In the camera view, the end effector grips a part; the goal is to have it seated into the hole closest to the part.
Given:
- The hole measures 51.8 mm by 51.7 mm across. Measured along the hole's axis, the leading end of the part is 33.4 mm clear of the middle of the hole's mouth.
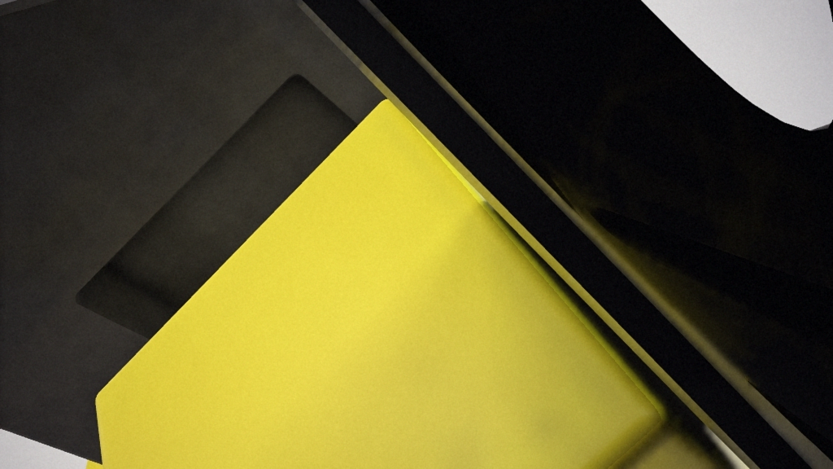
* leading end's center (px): (368, 334)
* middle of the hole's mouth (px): (296, 267)
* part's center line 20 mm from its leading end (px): (428, 446)
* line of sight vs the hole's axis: 40°
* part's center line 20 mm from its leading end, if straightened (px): (418, 452)
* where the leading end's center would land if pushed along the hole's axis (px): (311, 198)
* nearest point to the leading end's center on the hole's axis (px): (346, 410)

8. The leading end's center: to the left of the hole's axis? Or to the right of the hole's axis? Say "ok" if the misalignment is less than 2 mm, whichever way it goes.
right

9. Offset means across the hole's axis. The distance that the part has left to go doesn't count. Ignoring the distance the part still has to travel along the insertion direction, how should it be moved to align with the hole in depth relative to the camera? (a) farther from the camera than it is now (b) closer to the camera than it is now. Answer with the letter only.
a

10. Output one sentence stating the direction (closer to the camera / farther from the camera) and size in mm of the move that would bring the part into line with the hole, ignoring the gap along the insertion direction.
Move it 12 mm farther from the camera.

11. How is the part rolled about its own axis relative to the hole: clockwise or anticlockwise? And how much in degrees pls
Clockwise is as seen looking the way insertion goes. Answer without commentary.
clockwise, 1°

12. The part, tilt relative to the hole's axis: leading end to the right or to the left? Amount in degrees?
left, 4°

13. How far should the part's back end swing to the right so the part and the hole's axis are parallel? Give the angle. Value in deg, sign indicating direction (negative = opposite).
-4

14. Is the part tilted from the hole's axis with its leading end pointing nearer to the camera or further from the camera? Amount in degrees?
further, 1°
